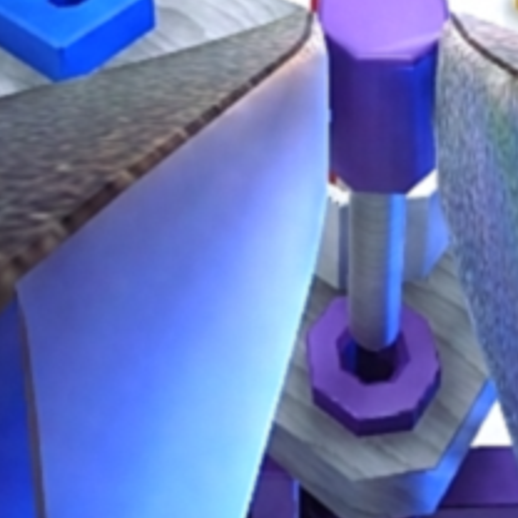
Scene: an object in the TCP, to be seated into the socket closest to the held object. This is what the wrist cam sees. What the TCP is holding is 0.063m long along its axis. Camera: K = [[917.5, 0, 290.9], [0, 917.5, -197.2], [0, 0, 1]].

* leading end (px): [372, 337]
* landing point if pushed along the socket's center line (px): [372, 346]
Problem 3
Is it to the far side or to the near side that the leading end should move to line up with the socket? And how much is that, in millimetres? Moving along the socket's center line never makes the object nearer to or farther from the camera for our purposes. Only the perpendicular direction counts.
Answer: near side, 0.6 mm
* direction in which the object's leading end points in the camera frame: [0.03, 0.85, 0.53]
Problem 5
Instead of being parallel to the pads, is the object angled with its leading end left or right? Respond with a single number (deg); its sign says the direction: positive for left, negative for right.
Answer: -0.1
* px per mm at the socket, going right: 7.2
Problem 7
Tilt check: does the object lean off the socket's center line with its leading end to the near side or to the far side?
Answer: far side
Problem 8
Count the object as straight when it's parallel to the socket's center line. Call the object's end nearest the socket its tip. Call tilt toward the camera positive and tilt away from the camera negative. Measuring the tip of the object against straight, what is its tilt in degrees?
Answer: -7.8°
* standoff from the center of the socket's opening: 1.9 mm
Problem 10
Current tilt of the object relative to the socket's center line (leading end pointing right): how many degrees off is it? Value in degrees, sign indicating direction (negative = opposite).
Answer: 0.5
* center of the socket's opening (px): [372, 350]
